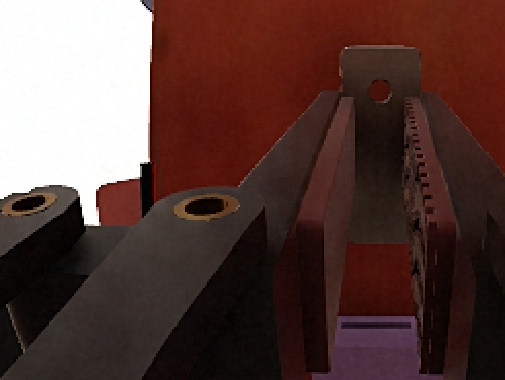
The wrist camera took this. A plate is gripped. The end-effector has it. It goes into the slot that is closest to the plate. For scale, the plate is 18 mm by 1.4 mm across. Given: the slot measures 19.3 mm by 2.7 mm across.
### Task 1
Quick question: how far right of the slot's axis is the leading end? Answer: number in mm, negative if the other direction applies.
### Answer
2
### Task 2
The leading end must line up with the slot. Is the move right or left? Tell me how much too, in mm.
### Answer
2 mm left
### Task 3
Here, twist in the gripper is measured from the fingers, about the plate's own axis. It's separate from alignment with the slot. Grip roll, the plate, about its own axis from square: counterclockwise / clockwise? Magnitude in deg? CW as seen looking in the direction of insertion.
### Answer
2° counterclockwise
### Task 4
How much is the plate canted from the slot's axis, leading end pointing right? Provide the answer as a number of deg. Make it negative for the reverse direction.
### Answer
-3
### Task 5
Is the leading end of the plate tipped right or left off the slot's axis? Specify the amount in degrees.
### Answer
3° left
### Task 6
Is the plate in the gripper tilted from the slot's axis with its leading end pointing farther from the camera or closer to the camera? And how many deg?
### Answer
1° farther
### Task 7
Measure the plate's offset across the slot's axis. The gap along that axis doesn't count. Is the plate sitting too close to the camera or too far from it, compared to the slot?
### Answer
Too close
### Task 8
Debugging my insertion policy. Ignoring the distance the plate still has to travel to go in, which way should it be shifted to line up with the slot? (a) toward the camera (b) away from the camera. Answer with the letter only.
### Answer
b
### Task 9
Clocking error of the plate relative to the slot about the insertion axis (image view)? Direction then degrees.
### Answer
CCW 6 deg
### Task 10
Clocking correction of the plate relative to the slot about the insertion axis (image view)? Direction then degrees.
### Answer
CW 6 deg
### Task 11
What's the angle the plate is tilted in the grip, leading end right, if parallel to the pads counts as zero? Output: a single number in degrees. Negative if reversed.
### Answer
0
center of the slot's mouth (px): (376, 325)
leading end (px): (379, 243)
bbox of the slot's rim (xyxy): [340, 322, 411, 328]
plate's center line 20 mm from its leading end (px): (379, 166)
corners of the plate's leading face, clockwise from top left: (344, 242), (413, 242), (414, 244), (344, 245)
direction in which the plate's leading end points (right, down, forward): [-0.01, 0.93, 0.37]
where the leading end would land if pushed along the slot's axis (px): (384, 330)
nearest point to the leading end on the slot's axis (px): (370, 240)
